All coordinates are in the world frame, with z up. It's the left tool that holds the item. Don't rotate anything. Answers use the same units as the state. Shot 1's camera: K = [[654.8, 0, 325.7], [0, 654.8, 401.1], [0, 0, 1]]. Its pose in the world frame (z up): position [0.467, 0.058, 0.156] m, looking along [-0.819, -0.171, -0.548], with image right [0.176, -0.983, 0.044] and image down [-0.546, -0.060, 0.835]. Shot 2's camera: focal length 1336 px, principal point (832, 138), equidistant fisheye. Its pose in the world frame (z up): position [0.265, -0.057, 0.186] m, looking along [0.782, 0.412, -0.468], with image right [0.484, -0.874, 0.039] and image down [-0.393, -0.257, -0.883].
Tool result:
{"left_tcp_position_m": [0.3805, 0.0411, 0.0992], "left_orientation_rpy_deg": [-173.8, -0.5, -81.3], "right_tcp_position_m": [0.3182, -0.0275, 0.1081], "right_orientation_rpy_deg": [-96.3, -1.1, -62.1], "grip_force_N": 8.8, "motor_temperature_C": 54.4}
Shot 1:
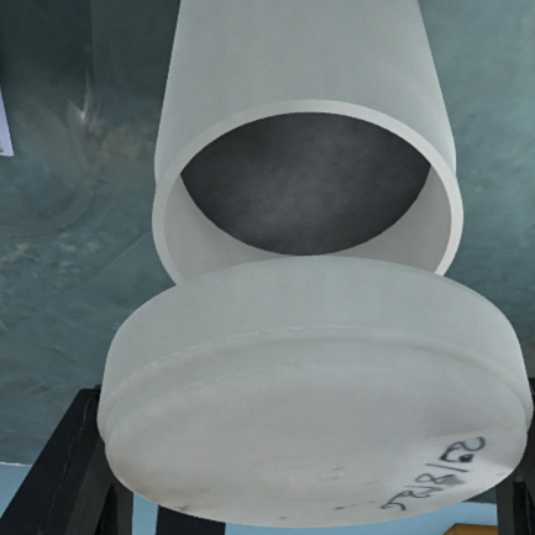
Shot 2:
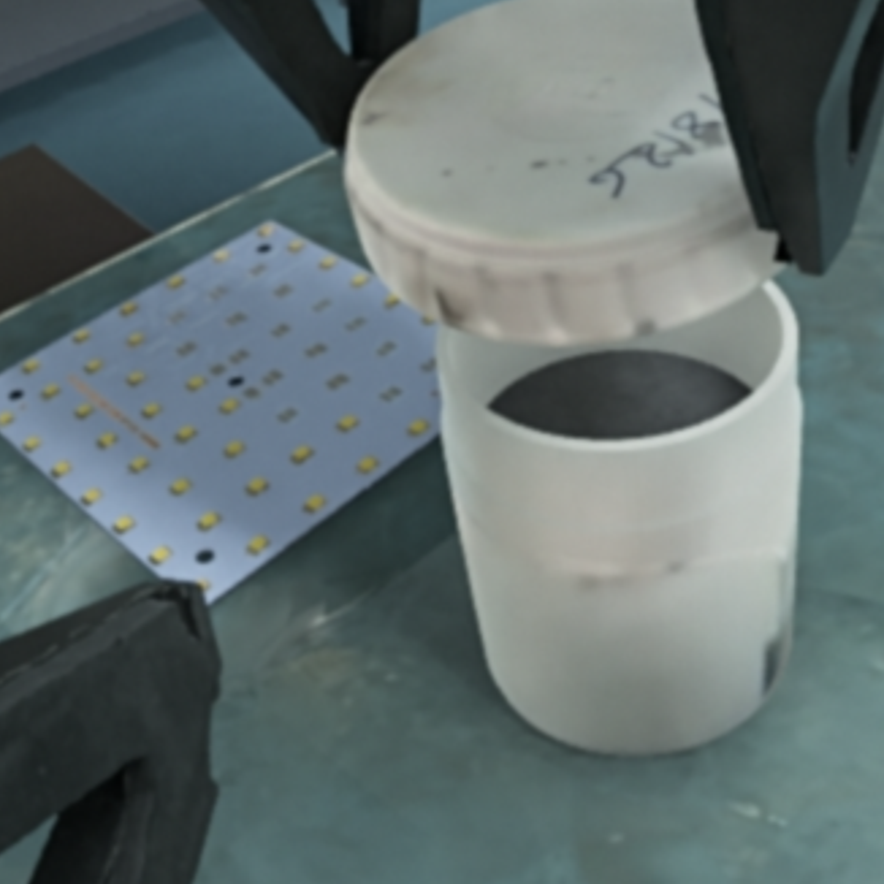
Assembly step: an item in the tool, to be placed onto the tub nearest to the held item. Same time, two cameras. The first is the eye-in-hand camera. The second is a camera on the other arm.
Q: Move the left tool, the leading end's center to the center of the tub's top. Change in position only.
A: [0.0045, 0.0009, -0.0262]
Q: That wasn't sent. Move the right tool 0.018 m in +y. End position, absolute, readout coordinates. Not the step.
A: [0.3182, -0.0095, 0.1081]
